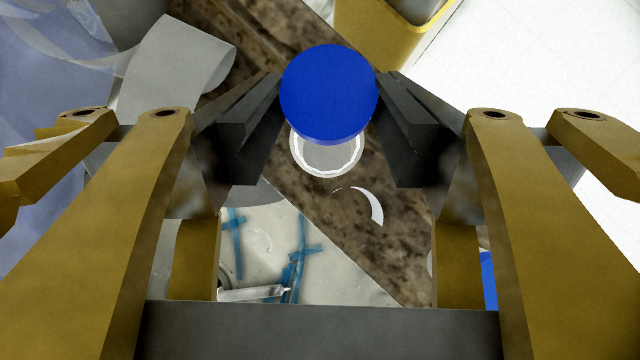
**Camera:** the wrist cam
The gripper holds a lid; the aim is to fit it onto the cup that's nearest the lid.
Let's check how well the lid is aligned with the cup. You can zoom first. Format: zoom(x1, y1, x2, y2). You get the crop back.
zoom(240, 20, 460, 240)
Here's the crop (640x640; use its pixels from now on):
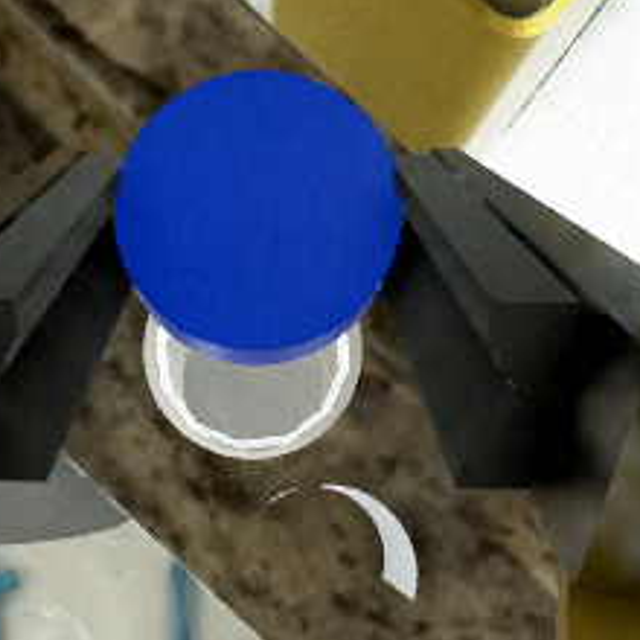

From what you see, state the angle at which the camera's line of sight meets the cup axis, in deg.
9

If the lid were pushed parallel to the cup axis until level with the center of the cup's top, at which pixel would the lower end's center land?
[255, 271]

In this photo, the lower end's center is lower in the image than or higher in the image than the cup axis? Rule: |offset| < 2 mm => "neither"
higher

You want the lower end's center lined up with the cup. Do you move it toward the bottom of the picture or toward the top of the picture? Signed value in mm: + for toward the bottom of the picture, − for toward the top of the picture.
16.2

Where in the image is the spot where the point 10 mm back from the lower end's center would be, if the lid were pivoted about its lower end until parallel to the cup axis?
[257, 212]

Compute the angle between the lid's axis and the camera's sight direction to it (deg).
23

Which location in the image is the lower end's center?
[257, 233]

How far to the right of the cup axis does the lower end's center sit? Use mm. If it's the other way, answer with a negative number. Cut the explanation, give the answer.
0.6

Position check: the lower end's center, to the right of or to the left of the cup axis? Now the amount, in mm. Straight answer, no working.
0.6 mm right

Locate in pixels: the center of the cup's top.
[252, 351]
